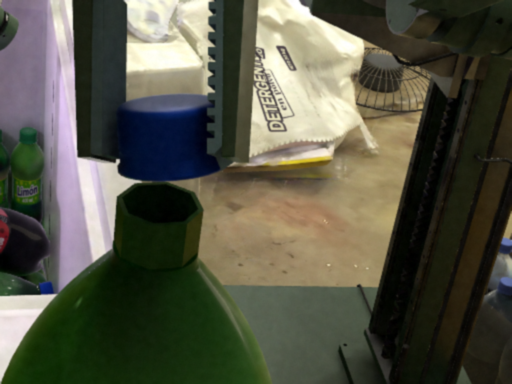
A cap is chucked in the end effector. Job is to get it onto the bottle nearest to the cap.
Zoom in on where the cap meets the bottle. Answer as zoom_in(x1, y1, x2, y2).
zoom_in(70, 60, 260, 250)
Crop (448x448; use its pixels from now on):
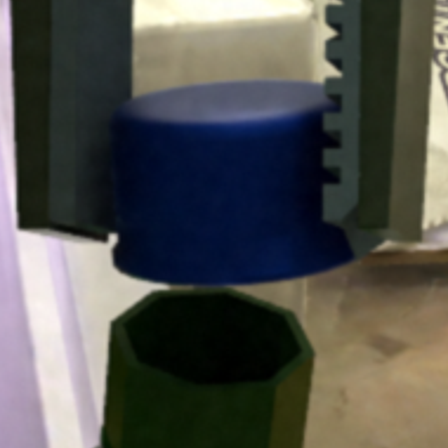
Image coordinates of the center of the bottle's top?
[212, 337]
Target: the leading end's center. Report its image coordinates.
[243, 250]
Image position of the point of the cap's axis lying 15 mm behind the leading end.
[234, 128]
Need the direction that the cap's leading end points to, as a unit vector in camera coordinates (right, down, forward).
[0.05, 0.96, 0.28]
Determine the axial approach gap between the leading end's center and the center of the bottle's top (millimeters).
12 mm
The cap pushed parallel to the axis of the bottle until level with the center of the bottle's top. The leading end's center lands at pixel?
[234, 336]
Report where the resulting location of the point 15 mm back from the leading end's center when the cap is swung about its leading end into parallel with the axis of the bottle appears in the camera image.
[255, 139]
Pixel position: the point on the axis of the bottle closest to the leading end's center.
[221, 251]
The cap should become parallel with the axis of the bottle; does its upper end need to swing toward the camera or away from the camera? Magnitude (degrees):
Toward, 14 deg
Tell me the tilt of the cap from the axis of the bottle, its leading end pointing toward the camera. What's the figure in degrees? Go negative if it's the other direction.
14
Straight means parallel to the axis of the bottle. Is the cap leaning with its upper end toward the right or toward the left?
Its upper end is leaning toward the left.
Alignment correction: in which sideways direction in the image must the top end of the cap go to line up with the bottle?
Right
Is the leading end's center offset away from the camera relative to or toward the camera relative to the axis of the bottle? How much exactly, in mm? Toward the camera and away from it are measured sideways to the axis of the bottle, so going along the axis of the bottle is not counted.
Away, 1 mm
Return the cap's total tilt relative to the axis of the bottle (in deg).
18 deg
